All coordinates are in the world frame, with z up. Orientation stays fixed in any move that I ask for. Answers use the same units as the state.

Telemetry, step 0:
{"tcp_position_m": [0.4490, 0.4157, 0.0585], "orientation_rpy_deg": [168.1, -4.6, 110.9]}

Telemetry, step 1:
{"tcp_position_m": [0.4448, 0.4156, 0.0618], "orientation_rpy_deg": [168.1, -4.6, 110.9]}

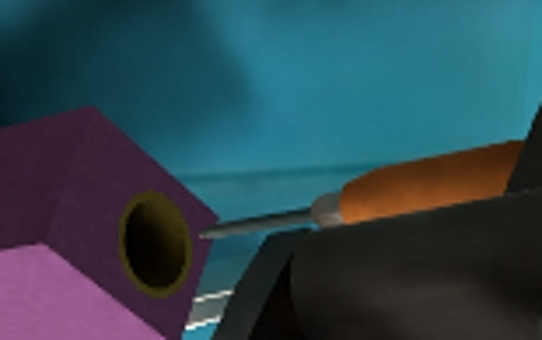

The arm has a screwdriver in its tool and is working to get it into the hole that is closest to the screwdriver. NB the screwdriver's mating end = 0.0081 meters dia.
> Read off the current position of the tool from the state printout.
[0.4448, 0.4156, 0.0618]

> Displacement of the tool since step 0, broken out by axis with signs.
[-0.0042, -0.0001, 0.0033]
